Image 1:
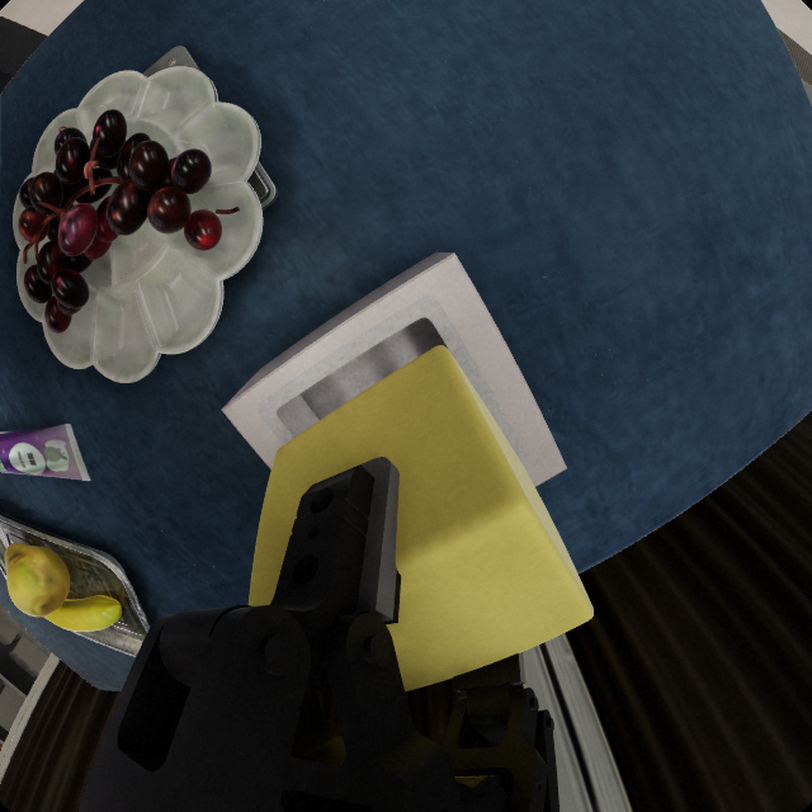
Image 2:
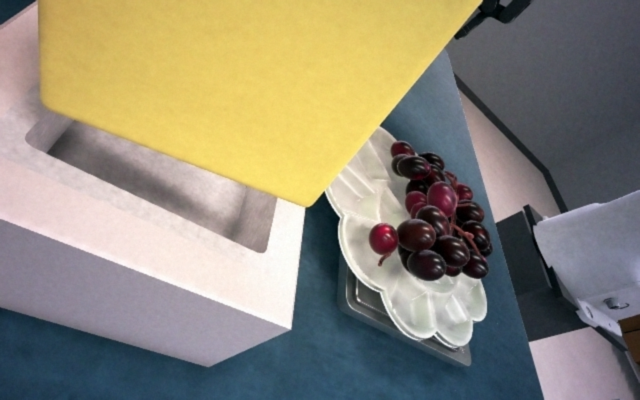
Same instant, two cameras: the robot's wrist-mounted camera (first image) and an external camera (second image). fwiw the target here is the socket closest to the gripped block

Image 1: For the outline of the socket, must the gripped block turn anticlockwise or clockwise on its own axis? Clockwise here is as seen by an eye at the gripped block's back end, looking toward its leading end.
clockwise
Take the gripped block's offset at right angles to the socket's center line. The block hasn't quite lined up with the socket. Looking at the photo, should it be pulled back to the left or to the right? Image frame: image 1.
It should be pulled back to the left.
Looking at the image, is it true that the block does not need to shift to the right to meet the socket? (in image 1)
Yes
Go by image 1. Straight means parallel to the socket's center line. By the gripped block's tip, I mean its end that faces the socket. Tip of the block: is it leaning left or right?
Left.
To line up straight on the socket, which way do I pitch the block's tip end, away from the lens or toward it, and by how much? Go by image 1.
Away from the lens, 9°
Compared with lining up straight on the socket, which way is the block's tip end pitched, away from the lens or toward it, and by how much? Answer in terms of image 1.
Toward the lens, 9°
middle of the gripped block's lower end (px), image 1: (408, 462)
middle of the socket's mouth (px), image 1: (397, 436)
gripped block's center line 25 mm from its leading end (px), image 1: (417, 512)
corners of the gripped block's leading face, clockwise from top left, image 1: (274, 448), (440, 338), (525, 471), (386, 545)
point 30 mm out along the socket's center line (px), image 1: (398, 475)
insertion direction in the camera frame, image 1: [-0.04, -0.38, 0.92]
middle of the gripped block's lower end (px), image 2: (218, 93)
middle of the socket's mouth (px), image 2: (197, 130)
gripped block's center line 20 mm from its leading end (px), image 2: (241, 41)
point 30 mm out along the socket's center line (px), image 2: (238, 74)
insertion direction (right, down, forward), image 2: [-0.64, 0.48, 0.60]
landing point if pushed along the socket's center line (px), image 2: (189, 133)
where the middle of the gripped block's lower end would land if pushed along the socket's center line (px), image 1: (405, 436)
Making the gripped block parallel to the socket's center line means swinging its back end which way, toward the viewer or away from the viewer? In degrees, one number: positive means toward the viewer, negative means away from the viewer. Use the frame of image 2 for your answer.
0
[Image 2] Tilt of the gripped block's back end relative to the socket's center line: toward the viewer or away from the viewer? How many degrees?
0°
